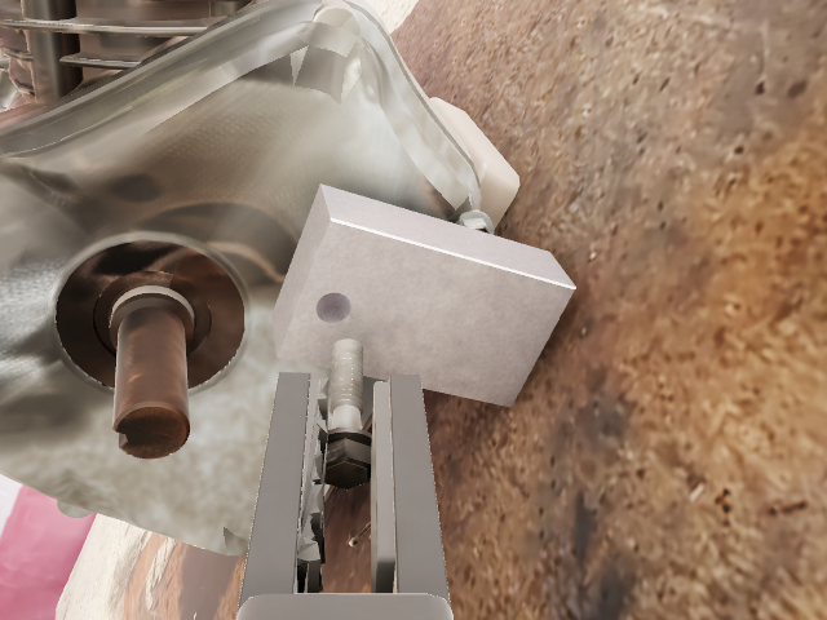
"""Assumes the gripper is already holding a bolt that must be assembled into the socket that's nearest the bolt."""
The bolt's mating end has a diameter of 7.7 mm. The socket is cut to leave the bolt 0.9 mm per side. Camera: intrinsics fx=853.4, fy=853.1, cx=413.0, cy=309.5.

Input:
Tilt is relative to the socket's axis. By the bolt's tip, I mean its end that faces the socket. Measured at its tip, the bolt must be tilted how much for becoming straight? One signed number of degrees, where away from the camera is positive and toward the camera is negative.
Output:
+12°

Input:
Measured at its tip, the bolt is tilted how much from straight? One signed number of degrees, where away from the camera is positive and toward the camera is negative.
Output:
-12°

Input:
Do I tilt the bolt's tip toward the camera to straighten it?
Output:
No.

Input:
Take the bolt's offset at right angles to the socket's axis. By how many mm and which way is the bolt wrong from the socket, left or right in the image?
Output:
0.9 mm right

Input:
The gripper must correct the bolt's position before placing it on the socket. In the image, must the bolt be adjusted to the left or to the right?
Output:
To the left

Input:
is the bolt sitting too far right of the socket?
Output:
yes

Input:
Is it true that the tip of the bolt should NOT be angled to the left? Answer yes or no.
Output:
no

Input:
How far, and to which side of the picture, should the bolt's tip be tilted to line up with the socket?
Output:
11° to the left
